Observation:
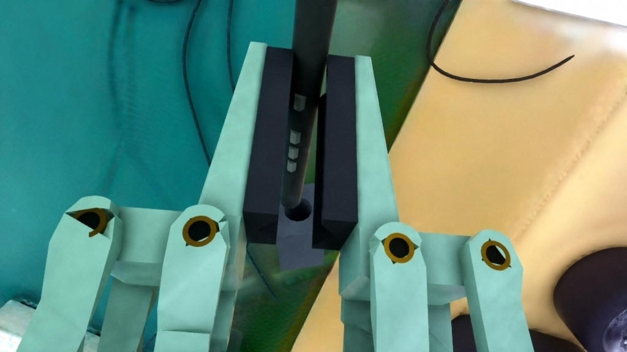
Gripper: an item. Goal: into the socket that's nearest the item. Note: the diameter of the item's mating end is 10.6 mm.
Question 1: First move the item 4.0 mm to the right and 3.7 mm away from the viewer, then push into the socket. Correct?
No. Swing the item's tail end 5° to the left and 6° away from the viewer, pivoting on its leading end. Then make that move, and guide it straight in.
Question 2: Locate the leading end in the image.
(289, 200)
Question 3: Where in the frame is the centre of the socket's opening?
(297, 209)
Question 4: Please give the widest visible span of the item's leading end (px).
21 px
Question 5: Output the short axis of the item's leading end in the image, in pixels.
18 px
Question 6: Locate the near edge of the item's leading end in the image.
(290, 210)
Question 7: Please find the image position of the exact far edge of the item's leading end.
(289, 191)
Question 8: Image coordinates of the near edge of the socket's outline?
(298, 221)
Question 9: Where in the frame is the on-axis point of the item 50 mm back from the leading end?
(297, 140)
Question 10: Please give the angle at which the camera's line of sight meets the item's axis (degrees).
28°
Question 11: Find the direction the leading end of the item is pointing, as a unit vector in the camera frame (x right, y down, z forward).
[-0.12, 0.52, 0.84]
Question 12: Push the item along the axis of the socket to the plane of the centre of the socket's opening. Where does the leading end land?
(290, 215)
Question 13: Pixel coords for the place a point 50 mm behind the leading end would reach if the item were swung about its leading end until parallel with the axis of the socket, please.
(285, 129)
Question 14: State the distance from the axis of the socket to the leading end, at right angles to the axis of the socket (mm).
5.5 mm
